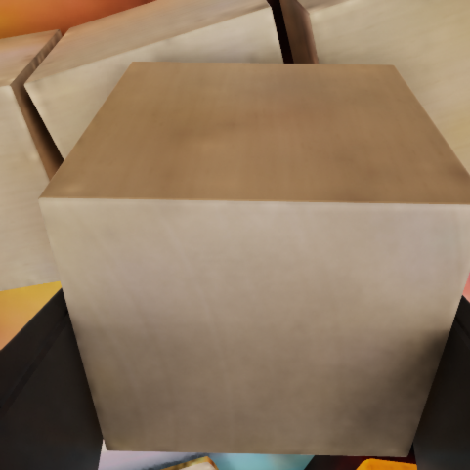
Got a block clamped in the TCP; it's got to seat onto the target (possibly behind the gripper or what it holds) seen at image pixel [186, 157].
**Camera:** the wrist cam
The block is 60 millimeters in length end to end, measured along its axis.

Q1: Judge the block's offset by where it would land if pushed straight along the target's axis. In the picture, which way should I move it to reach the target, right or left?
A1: left
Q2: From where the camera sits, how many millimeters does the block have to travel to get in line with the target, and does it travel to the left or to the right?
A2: 18.1 mm, to the left
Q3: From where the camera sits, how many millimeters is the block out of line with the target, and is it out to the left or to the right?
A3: 18.1 mm, to the right
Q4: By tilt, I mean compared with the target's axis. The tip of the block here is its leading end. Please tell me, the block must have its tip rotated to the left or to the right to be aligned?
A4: To the left.
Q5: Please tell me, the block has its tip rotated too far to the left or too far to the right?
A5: Too far to the right.
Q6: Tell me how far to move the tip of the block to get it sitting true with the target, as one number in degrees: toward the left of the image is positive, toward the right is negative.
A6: 7°
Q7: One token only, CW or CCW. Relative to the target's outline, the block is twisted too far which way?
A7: CW
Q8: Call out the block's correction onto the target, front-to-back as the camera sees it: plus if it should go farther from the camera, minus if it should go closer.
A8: -4.3 mm
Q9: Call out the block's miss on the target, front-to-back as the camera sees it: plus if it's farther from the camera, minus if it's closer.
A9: +4.3 mm
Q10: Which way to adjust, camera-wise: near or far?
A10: Near.
